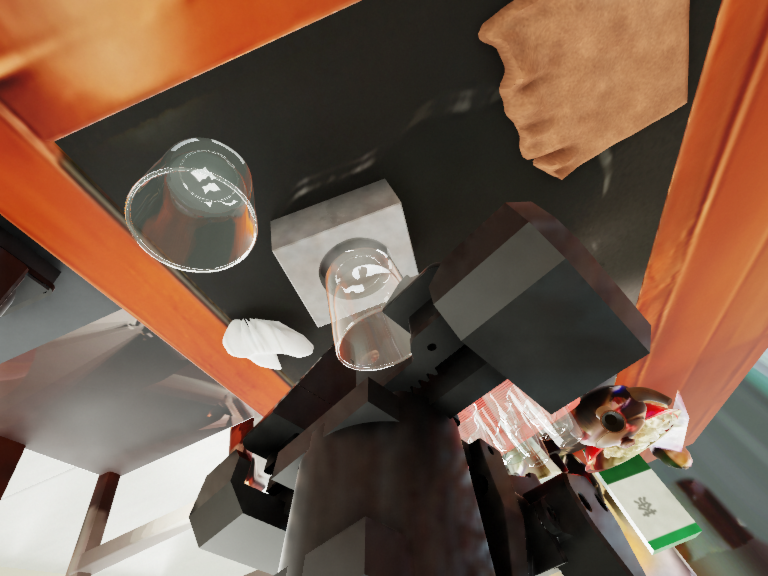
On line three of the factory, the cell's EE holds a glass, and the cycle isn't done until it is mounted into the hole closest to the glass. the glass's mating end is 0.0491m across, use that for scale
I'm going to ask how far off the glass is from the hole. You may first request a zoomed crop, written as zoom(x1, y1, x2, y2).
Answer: zoom(260, 190, 420, 350)
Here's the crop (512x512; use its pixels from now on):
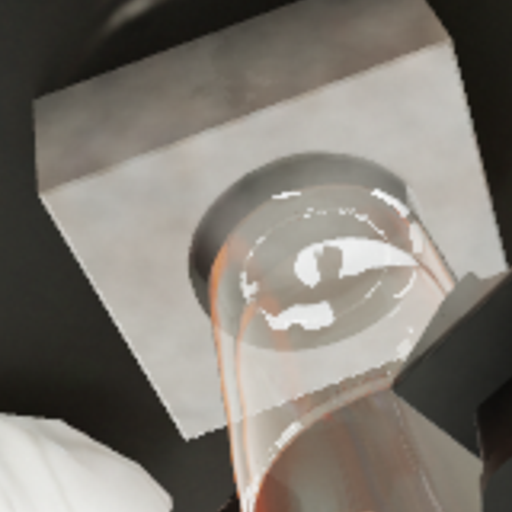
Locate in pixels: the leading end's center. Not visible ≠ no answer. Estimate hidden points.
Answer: [315, 267]
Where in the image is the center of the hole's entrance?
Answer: [309, 257]
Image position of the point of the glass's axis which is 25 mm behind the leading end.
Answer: [348, 350]
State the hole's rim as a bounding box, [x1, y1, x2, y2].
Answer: [188, 151, 426, 351]
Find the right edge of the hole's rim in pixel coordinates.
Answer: [424, 217]
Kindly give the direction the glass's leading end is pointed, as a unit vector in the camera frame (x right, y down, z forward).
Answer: [-0.31, -0.67, 0.67]
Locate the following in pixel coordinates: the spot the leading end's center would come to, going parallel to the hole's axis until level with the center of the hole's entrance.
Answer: [311, 255]
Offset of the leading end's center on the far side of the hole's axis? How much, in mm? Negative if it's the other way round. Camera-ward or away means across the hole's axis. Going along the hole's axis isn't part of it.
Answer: 0
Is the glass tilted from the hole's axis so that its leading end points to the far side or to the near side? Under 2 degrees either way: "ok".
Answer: near side
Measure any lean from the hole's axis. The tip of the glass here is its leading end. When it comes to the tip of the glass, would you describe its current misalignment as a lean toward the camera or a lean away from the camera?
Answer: Toward
